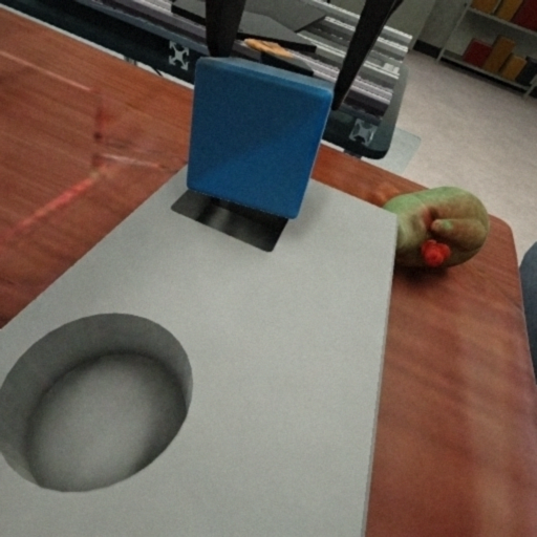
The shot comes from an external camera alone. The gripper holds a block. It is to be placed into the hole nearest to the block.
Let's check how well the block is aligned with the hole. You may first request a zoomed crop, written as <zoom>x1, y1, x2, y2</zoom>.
<zoom>100, 30, 410, 340</zoom>
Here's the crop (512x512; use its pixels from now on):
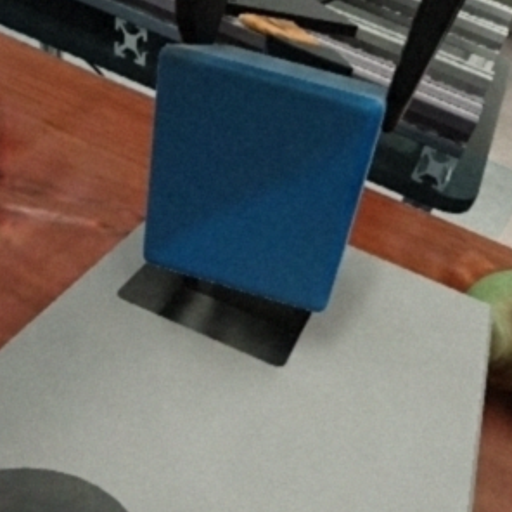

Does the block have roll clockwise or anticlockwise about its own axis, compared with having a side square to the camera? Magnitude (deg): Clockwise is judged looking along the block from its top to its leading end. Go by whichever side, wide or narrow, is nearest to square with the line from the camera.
10 degrees clockwise

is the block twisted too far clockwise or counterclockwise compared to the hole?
counterclockwise

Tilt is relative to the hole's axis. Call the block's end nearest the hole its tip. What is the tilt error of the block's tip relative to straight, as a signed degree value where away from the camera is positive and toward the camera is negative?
-13°

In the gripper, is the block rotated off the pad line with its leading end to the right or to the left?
Right

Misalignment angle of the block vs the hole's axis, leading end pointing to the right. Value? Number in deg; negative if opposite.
3

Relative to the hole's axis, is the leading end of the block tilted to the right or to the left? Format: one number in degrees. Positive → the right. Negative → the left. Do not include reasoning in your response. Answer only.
3
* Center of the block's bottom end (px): (253, 259)
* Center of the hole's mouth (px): (232, 284)
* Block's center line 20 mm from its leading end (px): (276, 144)
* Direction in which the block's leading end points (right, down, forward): [-0.21, 0.81, 0.55]
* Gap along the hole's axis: 5.9 mm
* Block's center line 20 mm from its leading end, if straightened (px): (280, 155)
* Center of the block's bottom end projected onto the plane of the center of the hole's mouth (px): (246, 285)
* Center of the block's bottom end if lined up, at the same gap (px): (238, 258)
